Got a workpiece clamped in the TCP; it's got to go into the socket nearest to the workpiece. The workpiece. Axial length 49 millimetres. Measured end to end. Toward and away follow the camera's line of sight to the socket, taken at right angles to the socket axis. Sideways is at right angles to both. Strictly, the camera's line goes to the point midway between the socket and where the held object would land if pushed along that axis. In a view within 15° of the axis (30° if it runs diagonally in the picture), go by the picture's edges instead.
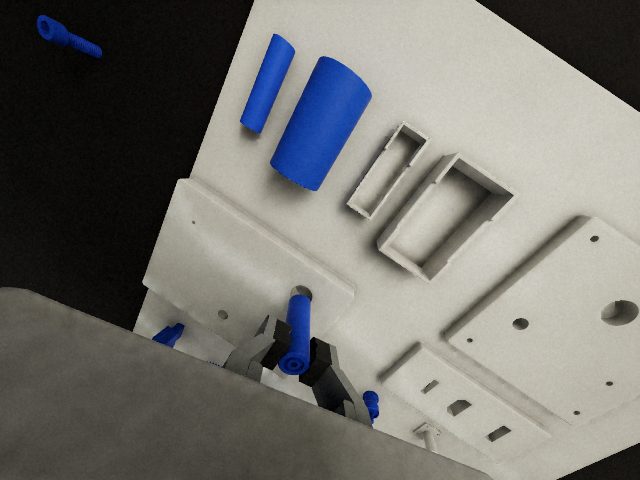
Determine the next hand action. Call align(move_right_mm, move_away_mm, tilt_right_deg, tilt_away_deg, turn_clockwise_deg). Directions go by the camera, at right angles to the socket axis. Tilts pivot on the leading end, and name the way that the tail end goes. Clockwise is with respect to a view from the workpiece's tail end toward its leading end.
align(-1.5, -3.0, -13, 1, 0)
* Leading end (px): x=299, y=303
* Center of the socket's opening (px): x=301, y=295
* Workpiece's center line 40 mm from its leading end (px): x=295, y=349
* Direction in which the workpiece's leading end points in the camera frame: [-0.03, -0.36, 0.93]
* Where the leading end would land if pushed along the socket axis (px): x=301, y=299
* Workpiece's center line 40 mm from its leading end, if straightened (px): x=279, y=344
